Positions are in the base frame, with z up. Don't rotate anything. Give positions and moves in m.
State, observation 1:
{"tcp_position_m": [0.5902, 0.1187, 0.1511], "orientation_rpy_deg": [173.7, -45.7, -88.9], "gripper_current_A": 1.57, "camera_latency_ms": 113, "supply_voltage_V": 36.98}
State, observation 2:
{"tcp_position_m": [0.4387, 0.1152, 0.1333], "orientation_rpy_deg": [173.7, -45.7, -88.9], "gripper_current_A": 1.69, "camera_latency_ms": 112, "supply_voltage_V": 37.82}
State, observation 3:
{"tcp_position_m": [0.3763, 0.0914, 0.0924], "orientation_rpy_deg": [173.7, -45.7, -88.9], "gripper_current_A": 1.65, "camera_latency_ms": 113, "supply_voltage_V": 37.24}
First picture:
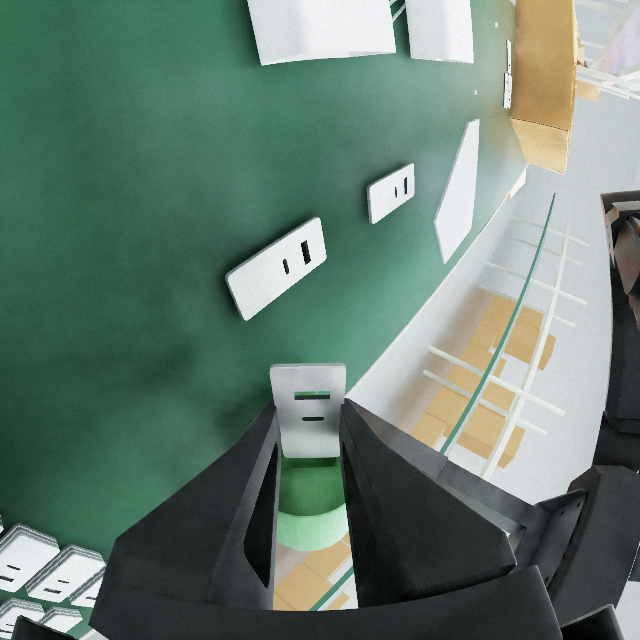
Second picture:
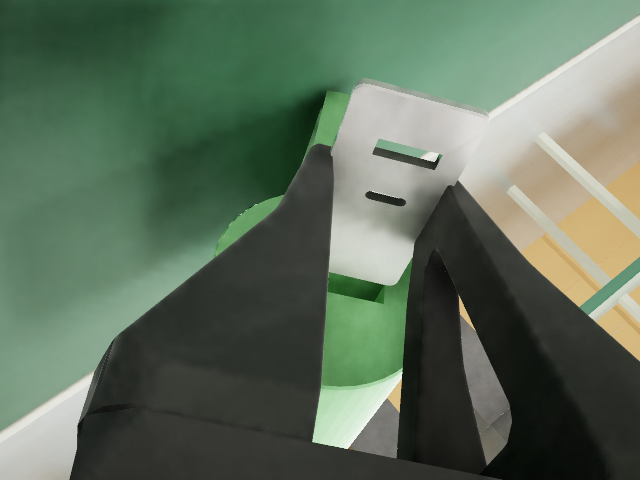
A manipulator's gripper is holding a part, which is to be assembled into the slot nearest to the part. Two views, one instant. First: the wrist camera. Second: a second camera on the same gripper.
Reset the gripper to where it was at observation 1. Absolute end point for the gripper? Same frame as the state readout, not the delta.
[0.5902, 0.1187, 0.1511]
